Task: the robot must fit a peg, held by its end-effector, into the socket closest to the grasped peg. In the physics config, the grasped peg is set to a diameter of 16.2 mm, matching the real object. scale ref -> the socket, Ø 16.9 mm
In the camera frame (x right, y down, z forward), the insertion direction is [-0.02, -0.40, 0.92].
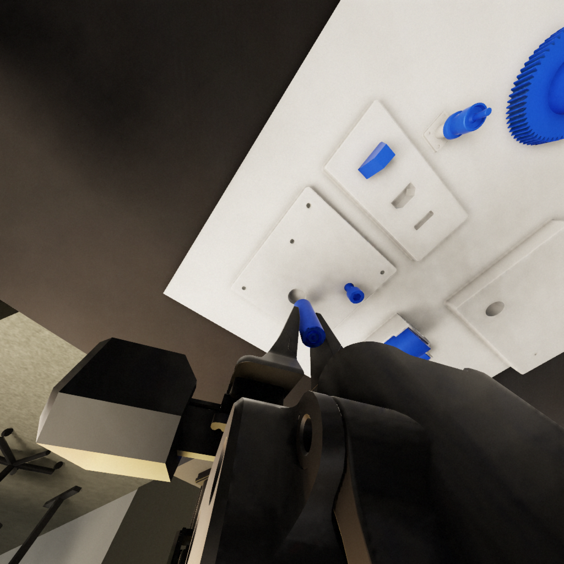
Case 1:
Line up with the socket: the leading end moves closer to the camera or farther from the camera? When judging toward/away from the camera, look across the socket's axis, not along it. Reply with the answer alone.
closer
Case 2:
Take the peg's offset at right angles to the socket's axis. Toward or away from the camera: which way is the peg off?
Away from the camera
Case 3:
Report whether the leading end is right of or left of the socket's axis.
right
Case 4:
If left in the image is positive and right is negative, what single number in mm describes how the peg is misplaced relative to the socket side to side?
-2.8 mm
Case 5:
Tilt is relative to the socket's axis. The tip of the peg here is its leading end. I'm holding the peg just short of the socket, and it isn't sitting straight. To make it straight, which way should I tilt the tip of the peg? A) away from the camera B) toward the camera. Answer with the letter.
B
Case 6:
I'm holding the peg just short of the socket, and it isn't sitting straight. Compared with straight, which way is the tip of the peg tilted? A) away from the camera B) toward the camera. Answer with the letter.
A
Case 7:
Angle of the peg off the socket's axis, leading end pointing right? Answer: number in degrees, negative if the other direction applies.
-3
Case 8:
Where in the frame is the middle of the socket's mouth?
(297, 296)
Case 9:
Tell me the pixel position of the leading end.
(302, 307)
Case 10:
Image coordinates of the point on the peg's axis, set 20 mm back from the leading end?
(306, 317)
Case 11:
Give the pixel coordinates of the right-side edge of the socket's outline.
(306, 294)
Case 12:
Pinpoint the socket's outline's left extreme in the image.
(288, 298)
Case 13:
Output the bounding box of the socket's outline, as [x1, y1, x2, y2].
[288, 288, 306, 304]
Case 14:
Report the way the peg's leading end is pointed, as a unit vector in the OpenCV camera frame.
[-0.05, -0.28, 0.96]
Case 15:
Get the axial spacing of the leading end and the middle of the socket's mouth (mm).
11.2
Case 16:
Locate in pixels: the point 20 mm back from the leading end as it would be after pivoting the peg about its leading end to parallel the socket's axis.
(305, 320)
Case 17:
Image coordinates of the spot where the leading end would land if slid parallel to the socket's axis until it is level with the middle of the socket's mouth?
(300, 300)
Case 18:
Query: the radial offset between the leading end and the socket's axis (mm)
6.1
